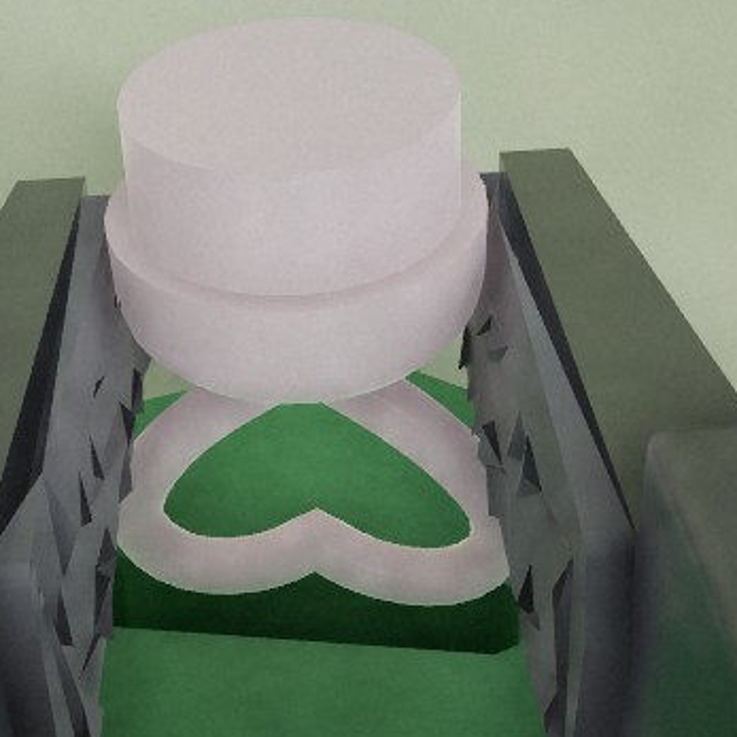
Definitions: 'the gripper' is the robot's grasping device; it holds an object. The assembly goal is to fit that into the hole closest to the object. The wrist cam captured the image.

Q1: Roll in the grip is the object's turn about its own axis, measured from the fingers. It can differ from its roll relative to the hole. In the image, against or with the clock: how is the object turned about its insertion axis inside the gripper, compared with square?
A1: with the clock
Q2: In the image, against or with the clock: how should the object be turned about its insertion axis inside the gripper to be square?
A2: against the clock
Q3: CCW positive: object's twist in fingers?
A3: -9°
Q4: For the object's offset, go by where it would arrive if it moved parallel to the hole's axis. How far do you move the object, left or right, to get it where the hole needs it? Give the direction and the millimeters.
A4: 2 mm left
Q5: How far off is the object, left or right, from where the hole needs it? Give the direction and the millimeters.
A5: 2 mm right
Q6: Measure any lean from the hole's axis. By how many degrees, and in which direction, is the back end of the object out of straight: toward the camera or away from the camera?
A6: 6°, toward the camera
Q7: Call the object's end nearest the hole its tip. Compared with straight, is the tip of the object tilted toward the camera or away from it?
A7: The tip is tilted 6° away from the camera.
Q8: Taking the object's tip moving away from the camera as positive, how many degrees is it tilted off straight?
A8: 6°
